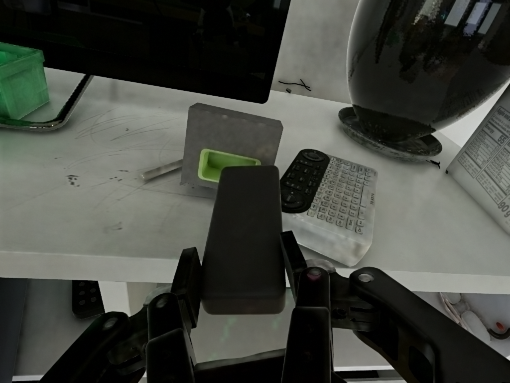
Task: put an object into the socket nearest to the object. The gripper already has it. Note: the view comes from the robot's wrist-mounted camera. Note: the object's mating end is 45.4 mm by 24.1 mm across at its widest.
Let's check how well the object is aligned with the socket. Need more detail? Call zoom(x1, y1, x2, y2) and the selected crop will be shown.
zoom(110, 90, 380, 360)
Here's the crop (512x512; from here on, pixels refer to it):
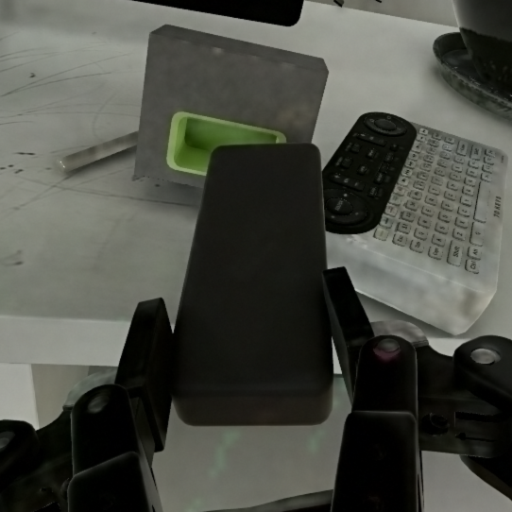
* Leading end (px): [267, 162]
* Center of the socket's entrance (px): [226, 150]
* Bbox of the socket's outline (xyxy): [172, 114, 281, 185]
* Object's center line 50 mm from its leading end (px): [261, 249]
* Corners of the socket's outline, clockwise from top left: [179, 114], [281, 135], [269, 185], [172, 165]
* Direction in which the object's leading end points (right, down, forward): [0.03, -0.66, 0.75]
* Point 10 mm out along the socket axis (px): [223, 158]
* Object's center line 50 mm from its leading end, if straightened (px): [263, 214]
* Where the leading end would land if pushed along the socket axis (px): [268, 149]
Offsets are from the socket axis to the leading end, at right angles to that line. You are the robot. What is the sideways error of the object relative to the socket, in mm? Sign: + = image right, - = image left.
+19 mm
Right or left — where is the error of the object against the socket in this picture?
Right
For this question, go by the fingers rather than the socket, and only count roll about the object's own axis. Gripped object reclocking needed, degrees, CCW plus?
+3°
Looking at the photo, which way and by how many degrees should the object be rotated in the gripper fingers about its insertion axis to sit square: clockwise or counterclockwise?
counterclockwise, 3°
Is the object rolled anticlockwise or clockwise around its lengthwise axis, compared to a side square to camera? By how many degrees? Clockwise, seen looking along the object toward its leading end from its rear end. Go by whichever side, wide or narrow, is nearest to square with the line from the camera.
Anticlockwise, 7 degrees
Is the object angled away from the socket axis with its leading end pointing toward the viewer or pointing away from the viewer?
Toward
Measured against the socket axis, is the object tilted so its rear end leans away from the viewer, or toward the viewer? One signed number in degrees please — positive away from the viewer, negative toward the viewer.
+17
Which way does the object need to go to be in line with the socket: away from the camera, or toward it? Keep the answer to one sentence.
It needs to go away from the camera.
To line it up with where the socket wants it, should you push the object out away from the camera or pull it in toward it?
Push out
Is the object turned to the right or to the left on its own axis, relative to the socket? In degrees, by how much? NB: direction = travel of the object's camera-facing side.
Left, 15 degrees
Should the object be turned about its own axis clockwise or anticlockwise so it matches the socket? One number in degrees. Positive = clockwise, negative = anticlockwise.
+15
